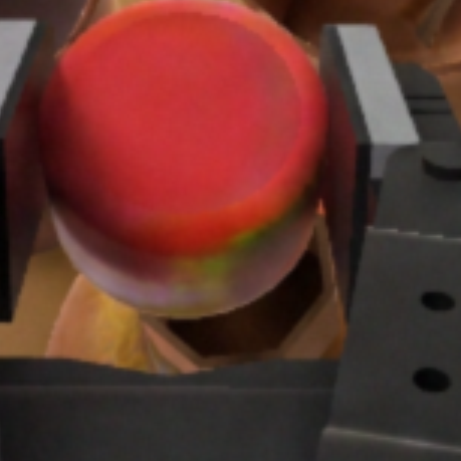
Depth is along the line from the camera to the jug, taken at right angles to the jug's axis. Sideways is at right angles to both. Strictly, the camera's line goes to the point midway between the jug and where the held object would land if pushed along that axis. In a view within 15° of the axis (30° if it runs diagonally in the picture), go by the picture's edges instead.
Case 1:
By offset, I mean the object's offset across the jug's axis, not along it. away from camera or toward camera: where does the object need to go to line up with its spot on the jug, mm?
toward camera, 4.9 mm

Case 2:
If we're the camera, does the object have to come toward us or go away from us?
toward us

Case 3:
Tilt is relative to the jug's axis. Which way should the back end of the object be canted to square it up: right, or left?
It should be canted left.

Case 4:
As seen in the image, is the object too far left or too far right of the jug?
Too far left

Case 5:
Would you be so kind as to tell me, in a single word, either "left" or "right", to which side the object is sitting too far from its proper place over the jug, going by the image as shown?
left

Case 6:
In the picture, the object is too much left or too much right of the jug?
Too much left
